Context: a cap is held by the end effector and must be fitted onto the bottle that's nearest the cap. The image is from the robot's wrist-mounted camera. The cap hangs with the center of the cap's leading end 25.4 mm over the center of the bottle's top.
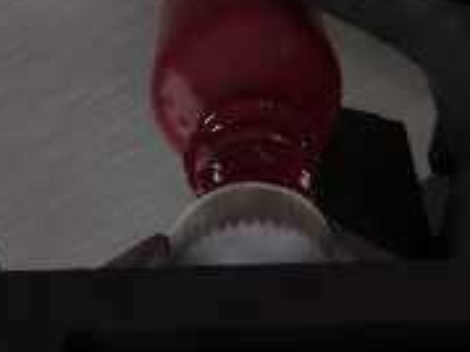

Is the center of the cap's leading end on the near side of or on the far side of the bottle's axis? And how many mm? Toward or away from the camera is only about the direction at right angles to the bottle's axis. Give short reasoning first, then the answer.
Leading end at (250, 252), bottle at (256, 221)
Gap along the axis ≈ 25.4 mm
Pushed straight on, it lands at (244, 160)
Its miss has a component of 61.9 px to the near side
Scale that way ≈ 3.88 px/mm
Offset = 61.9 / 3.88 = 16.0 mm
Answer: Near side, 16.0 mm

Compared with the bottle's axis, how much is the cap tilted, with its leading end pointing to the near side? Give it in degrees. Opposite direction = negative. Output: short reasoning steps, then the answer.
If it were straight, the cap would be seen about 43° from end-on
It's seen about 42° from end-on
Its back end leans 43 - 42 = 1° to the near side, so its leading end points to the far side
Answer: -1

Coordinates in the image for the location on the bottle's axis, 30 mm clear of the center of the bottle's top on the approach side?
(265, 341)
